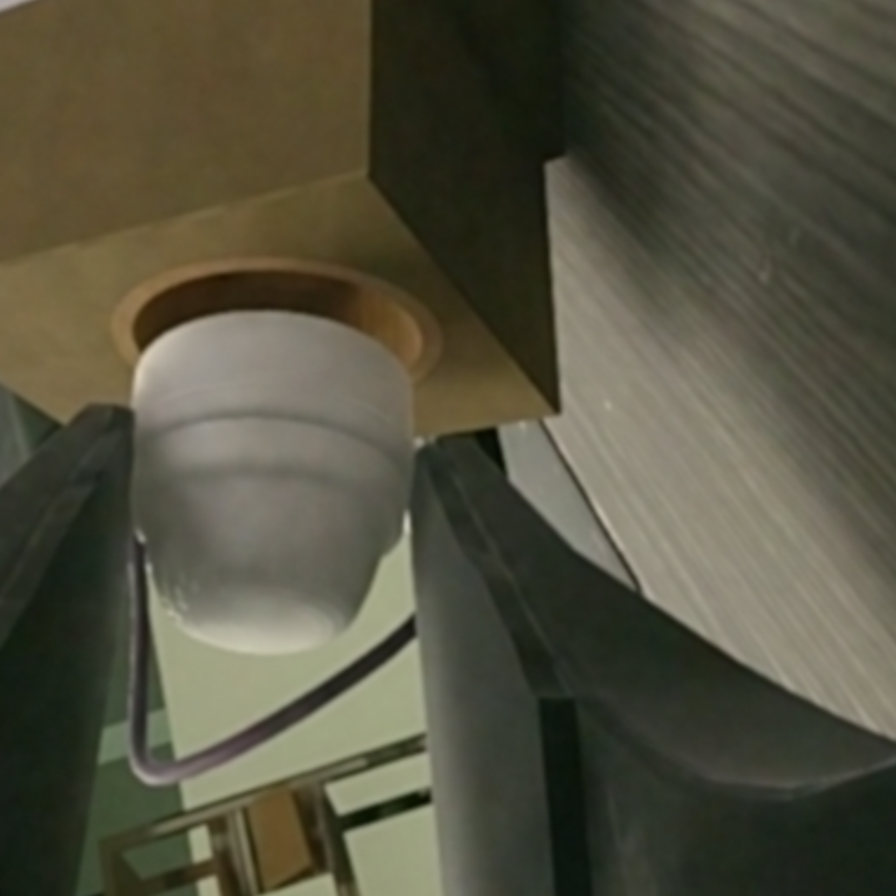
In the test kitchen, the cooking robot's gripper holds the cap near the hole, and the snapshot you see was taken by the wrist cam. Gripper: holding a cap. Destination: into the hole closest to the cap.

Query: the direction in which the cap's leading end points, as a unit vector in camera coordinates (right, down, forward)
[0.07, -0.79, 0.60]
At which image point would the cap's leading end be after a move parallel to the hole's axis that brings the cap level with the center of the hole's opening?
(276, 329)
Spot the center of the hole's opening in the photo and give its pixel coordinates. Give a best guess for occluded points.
(275, 342)
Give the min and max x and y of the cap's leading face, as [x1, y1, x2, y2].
[136, 309, 412, 457]
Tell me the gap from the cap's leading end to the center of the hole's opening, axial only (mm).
8.3
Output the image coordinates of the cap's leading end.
(273, 389)
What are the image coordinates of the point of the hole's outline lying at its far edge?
(272, 403)
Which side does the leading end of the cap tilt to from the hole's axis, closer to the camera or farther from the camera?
farther
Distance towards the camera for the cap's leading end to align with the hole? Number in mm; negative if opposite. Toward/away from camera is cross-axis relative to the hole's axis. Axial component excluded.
-3.5
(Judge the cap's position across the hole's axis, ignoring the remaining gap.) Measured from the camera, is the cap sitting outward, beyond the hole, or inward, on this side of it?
Inward
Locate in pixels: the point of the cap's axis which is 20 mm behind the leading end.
(264, 540)
